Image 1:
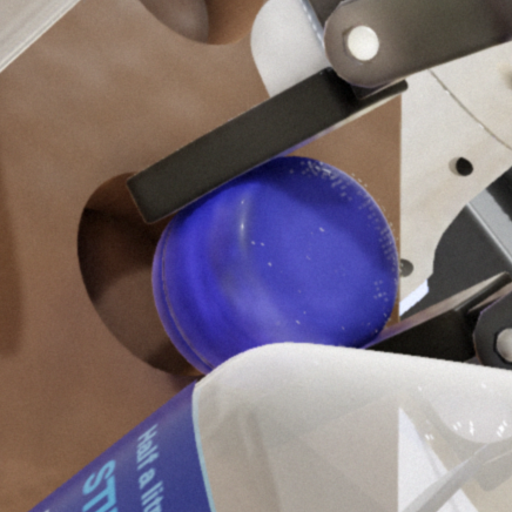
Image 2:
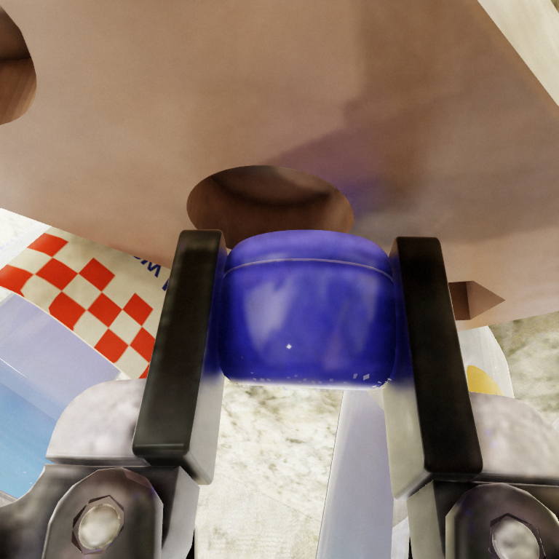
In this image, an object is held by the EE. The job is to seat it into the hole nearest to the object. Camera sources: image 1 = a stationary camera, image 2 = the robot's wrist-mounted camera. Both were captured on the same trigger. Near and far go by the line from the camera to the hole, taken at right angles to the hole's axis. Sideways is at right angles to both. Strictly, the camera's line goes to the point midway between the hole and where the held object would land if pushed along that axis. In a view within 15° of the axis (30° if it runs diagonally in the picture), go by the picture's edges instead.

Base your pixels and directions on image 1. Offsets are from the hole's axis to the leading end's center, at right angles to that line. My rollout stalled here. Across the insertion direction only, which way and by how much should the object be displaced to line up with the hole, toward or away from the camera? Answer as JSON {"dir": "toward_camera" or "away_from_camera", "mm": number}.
{"dir": "toward_camera", "mm": 1.5}

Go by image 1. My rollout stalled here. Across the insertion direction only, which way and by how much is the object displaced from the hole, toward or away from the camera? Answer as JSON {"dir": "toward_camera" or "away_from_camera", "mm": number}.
{"dir": "away_from_camera", "mm": 1.5}

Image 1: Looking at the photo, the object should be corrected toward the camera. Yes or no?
Yes

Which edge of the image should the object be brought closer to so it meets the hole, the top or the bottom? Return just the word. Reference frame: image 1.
top

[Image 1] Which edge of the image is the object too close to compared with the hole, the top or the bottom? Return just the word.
bottom

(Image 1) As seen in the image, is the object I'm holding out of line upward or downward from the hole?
downward

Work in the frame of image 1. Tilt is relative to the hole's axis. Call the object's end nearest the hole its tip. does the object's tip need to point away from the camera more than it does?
no
